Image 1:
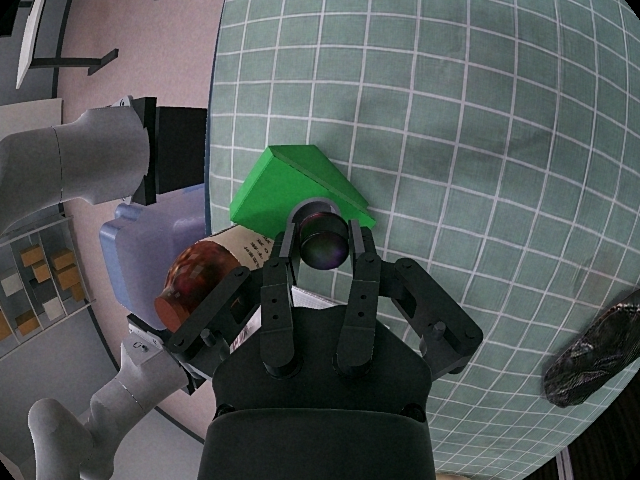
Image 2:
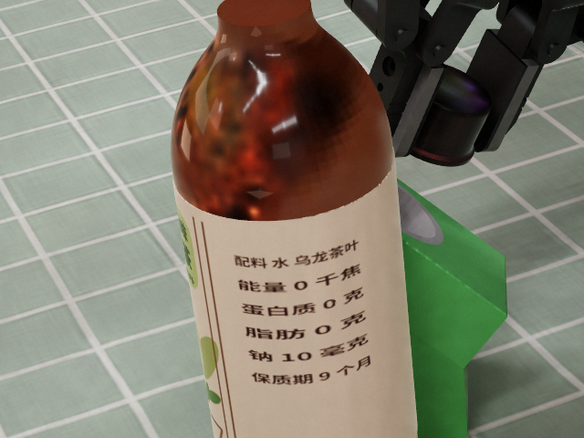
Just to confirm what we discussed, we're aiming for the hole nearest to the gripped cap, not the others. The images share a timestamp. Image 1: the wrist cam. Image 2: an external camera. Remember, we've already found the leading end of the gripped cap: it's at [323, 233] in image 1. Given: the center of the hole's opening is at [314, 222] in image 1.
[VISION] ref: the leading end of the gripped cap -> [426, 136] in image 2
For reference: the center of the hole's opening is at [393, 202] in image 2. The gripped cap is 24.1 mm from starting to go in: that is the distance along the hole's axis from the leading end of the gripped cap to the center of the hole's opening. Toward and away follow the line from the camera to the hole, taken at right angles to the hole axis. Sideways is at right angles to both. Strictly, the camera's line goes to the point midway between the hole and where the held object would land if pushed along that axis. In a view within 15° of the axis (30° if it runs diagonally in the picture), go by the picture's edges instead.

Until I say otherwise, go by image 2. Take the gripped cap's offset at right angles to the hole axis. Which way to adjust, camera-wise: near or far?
Near.
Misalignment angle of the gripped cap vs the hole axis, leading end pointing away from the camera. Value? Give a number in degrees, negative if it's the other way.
+14
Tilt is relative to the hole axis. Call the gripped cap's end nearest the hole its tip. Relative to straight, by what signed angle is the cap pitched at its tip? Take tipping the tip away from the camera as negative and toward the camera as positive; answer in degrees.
-14°
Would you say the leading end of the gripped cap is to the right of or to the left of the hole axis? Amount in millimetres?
5.2 mm left
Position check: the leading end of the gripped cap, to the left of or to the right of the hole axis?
Left
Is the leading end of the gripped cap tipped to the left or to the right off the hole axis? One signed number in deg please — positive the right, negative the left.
+11
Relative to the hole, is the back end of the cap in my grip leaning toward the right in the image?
No
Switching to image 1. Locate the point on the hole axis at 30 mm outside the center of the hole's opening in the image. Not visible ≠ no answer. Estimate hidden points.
[327, 245]
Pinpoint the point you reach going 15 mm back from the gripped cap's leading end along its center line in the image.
[324, 246]
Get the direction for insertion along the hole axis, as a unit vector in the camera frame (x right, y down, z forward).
[-0.31, -0.55, 0.78]
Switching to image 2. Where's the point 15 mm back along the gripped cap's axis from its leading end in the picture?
[444, 100]
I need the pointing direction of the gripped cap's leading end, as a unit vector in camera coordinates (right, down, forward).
[-0.34, 0.77, 0.54]
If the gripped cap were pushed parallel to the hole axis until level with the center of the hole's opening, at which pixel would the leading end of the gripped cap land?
[383, 190]
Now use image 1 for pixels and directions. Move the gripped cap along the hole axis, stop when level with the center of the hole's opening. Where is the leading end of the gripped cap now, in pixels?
[313, 215]
